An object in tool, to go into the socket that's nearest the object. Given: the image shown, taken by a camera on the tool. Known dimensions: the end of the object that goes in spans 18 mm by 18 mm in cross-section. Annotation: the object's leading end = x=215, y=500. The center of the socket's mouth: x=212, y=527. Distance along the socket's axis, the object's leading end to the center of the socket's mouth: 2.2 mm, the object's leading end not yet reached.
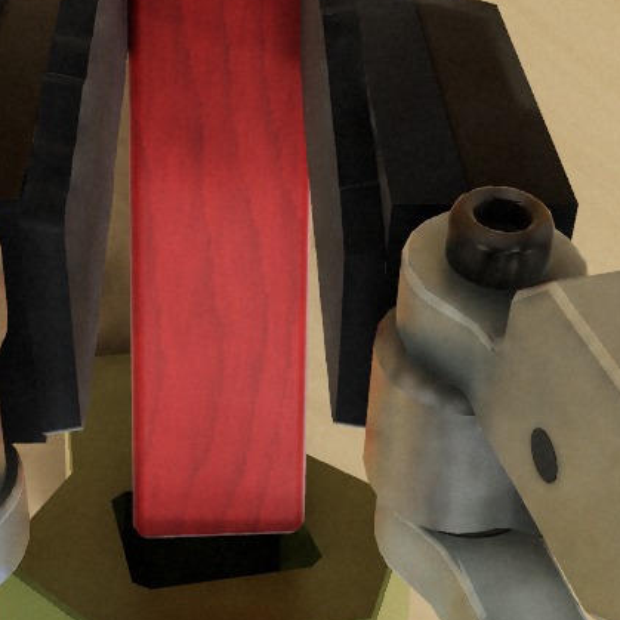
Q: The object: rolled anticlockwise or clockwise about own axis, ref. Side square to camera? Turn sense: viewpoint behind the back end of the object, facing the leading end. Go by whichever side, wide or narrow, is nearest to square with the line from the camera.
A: Anticlockwise
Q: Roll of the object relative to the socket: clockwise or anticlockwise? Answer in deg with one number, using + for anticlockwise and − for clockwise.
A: -9.4
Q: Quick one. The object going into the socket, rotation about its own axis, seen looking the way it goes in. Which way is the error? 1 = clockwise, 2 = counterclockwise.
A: 1
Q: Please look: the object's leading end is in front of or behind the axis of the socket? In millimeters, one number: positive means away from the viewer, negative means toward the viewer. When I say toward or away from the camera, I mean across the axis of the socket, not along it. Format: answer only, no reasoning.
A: 2
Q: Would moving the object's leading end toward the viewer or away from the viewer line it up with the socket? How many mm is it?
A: Toward, 2 mm
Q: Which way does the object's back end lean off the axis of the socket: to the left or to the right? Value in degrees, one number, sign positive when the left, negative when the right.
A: -0.3
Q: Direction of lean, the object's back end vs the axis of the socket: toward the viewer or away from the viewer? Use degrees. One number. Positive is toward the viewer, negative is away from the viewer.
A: -0.4
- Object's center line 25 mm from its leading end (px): x=216, y=285
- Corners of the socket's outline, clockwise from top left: x=109, y=493, x=277, y=473, x=326, y=565, x=134, y=591
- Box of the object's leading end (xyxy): [132, 459, 305, 546]
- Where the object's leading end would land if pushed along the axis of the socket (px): x=215, y=517
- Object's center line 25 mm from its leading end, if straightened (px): x=215, y=286
